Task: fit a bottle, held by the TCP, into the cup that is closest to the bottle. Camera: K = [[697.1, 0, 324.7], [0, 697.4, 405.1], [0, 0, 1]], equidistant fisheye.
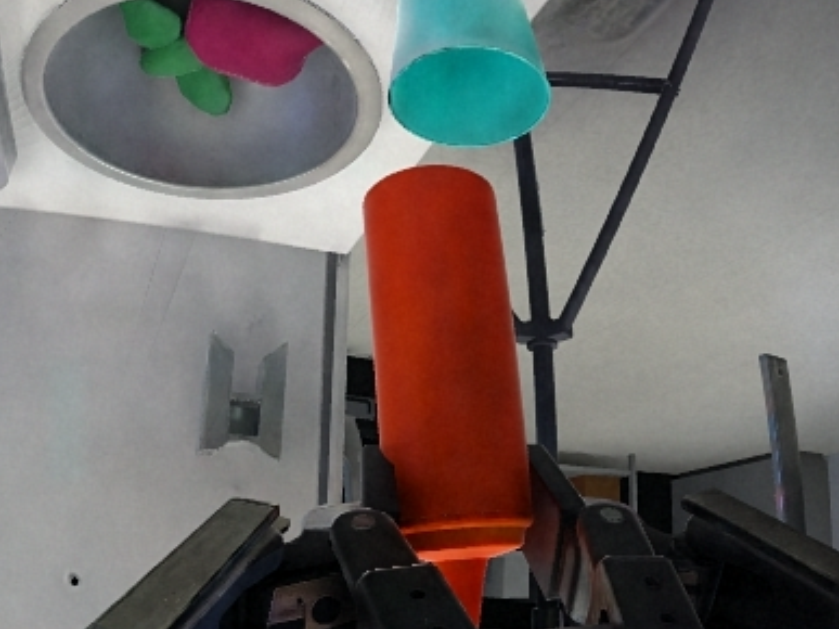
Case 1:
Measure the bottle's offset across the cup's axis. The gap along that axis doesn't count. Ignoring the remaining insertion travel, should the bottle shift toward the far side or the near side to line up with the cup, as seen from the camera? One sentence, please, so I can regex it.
It should shift toward the far side.
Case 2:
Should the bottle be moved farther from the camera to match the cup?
Yes
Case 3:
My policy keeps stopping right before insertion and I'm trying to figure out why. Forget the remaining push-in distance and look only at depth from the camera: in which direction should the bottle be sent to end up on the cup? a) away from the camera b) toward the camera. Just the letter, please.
a
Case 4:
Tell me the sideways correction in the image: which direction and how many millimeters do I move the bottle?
Right, 13.1 mm
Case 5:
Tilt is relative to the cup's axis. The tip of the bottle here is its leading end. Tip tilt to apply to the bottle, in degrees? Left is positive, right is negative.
-4.4°
